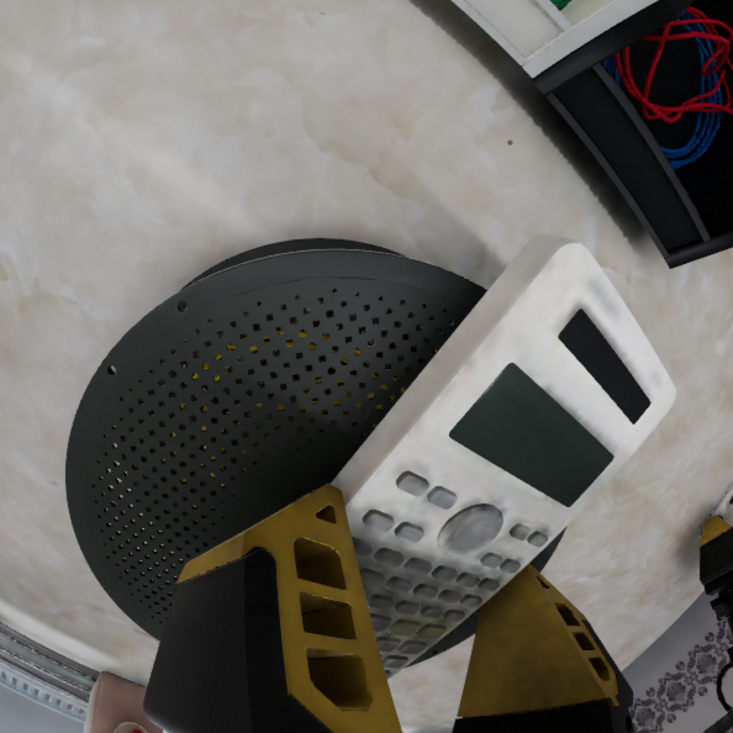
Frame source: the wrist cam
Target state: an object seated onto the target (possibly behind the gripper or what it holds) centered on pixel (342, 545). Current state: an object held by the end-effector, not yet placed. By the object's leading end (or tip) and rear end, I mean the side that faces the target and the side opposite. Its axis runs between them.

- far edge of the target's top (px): (404, 668)
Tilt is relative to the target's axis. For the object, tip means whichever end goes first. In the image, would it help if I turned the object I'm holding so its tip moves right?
Yes
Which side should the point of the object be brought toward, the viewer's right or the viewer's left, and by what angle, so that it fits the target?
The viewer's right, 2°
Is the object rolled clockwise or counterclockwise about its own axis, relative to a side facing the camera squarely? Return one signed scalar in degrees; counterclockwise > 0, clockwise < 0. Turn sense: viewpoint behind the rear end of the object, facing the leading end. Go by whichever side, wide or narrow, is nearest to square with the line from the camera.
27
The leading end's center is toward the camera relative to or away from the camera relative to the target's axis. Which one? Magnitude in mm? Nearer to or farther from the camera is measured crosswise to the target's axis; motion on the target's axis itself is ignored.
toward, 16 mm
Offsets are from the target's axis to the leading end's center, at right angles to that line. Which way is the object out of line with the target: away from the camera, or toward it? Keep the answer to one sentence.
It is out of line toward the camera.
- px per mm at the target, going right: 2.8
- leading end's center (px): (435, 520)
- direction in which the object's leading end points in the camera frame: [-0.35, -0.44, 0.83]
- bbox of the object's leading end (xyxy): [202, 219, 657, 663]
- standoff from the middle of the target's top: 20 mm
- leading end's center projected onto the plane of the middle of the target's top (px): (416, 484)
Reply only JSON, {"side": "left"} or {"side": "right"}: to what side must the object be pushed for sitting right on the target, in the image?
{"side": "left"}
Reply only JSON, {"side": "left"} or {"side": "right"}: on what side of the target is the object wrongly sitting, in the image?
{"side": "right"}
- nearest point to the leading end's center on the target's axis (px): (352, 586)
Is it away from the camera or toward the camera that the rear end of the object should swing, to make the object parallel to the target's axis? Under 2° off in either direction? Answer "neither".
toward
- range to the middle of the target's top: 15.9 cm
